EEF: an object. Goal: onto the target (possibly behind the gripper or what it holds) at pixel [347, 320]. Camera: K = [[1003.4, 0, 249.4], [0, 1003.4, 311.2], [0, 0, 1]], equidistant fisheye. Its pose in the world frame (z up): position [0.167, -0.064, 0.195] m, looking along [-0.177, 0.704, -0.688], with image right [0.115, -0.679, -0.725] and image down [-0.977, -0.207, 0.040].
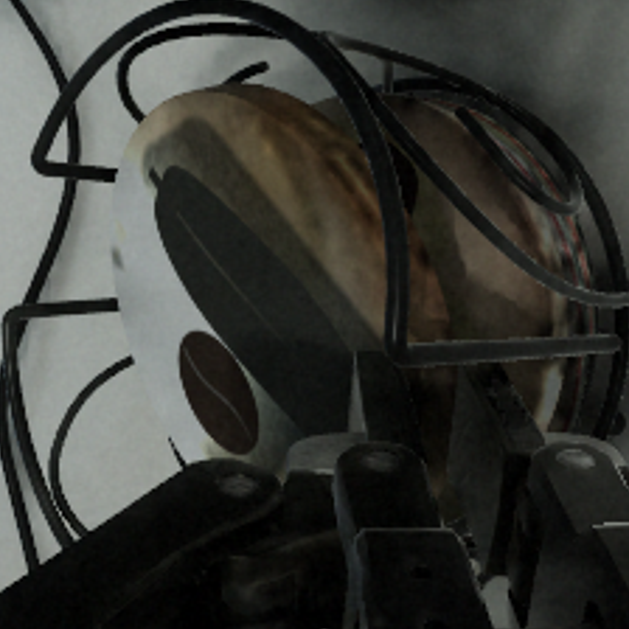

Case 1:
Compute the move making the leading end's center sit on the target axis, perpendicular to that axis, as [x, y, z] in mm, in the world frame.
[0.0, -0.8, 0.0]
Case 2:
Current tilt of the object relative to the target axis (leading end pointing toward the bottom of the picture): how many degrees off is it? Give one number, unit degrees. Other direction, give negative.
-15.1
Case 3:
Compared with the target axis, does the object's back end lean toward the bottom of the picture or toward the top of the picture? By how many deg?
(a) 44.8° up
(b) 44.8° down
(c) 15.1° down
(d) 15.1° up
c
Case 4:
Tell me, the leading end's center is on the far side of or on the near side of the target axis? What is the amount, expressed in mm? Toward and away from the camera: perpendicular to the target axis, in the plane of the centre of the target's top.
far side, 0.8 mm
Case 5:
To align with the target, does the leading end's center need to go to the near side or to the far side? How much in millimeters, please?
near side, 0.8 mm
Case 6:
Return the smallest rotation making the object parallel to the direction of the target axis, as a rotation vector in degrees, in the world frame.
[5, 17, 0]
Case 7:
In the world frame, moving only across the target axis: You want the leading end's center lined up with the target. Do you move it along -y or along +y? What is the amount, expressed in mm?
-y, 0.8 mm
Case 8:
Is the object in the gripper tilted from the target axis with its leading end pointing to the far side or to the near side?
near side
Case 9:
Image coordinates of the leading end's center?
[276, 324]
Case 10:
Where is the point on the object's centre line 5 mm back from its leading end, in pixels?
[257, 331]
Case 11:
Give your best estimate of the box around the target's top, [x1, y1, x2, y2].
[198, 91, 548, 545]
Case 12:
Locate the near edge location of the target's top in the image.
[547, 306]
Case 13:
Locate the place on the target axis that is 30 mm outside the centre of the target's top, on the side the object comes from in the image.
[247, 327]
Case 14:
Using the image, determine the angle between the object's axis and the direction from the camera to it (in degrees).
56.1°
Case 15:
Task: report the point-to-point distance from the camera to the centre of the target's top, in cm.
21.9 cm
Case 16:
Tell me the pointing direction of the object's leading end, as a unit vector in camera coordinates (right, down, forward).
[0.78, -0.31, 0.54]
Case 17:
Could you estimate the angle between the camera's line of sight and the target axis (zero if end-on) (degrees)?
41.0°
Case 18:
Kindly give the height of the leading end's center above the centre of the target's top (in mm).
20.8 mm
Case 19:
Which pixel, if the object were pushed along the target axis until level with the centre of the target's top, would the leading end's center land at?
[344, 319]
